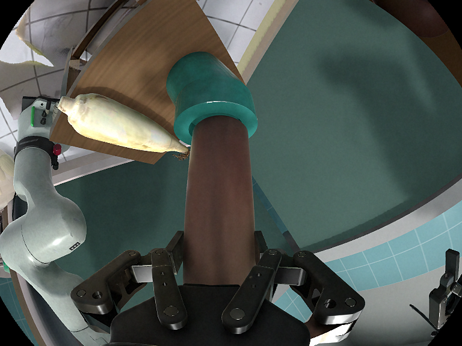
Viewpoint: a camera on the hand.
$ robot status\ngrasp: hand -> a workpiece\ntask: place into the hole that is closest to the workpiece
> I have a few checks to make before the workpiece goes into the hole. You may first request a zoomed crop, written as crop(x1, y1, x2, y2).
crop(120, 30, 360, 270)
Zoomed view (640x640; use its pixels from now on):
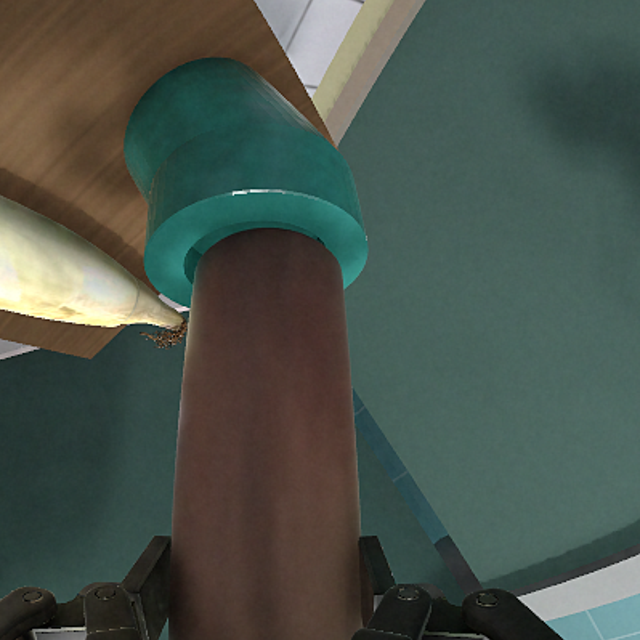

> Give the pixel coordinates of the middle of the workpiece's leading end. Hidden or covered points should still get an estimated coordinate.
(268, 275)

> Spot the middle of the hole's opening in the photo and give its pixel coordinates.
(256, 266)

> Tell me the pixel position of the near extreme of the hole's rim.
(252, 220)

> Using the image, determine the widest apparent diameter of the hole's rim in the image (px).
146 px

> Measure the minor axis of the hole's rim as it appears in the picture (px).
81 px

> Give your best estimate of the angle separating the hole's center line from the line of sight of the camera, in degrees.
56 degrees

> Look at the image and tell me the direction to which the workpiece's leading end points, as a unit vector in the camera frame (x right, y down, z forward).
[-0.02, -0.90, 0.44]

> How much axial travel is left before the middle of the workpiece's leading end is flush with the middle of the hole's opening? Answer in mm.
5.8 mm

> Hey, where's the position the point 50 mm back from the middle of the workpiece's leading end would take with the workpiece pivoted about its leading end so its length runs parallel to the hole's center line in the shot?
(277, 383)

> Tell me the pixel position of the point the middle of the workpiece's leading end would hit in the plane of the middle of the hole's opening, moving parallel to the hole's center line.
(267, 264)

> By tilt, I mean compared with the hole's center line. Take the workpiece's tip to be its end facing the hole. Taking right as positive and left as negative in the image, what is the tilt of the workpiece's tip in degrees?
4°

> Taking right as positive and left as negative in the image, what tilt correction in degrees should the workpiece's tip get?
-4°

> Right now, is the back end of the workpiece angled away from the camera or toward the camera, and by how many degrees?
Toward the camera, 7 degrees

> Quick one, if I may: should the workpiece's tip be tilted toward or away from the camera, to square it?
Toward

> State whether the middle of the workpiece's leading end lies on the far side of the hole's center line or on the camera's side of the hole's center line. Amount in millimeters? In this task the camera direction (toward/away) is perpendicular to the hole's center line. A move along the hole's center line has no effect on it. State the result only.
Camera's side, 0.8 mm
